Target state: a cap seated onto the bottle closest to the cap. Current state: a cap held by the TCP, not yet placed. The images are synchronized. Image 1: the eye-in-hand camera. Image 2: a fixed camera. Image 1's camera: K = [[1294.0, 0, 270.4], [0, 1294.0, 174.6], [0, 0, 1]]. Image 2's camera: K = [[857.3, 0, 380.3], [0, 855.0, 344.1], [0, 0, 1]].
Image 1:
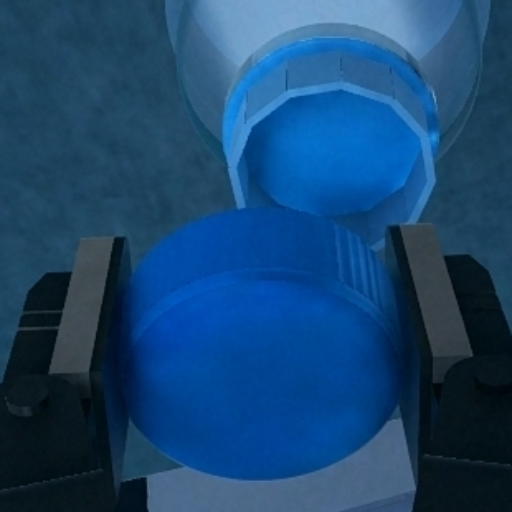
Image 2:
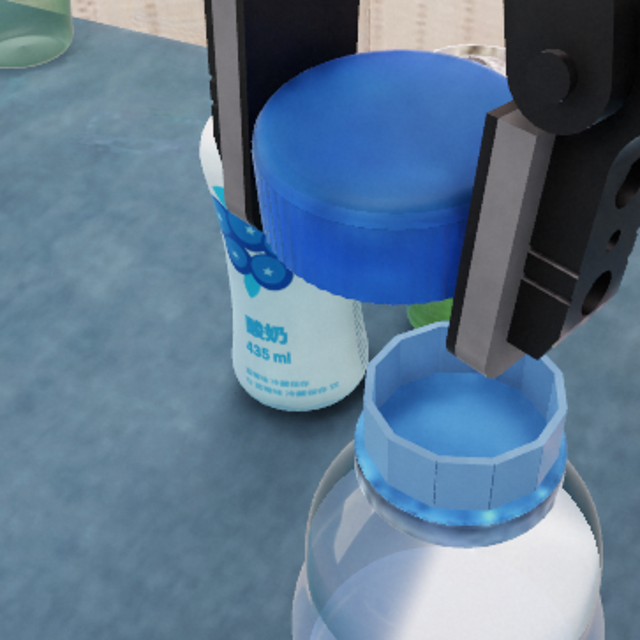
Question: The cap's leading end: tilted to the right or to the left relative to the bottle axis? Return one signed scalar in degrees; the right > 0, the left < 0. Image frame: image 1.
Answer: -3

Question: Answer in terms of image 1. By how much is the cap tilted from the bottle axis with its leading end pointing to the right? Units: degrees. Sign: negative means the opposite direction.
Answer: -3

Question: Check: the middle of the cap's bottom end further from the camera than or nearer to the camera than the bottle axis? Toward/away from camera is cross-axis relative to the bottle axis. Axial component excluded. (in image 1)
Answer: further

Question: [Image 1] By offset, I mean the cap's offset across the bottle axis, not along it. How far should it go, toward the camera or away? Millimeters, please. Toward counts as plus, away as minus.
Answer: +4.7 mm

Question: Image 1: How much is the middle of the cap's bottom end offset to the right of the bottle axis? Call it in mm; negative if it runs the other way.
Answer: -11.2

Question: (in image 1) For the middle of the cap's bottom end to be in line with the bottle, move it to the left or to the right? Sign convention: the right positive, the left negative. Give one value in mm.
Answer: 11.2

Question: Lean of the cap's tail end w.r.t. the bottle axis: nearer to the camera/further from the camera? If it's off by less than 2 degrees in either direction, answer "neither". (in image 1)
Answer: further

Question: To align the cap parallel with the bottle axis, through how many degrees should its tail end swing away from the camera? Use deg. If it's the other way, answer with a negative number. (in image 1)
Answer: -5
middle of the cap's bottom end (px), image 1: (259, 315)
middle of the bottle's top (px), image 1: (331, 174)
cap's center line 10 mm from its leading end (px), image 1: (262, 362)
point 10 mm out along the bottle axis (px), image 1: (333, 206)
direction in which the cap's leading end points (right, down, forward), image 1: [-0.04, -0.58, 0.81]
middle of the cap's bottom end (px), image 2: (399, 209)
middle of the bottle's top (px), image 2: (464, 386)
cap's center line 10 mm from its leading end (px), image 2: (399, 152)
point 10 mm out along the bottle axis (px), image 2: (468, 342)
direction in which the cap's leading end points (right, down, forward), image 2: [0.02, 0.67, 0.74]
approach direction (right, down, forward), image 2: [0.00, 0.74, 0.67]
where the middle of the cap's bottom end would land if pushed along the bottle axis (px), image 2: (397, 368)
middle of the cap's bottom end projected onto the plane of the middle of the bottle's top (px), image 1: (264, 198)
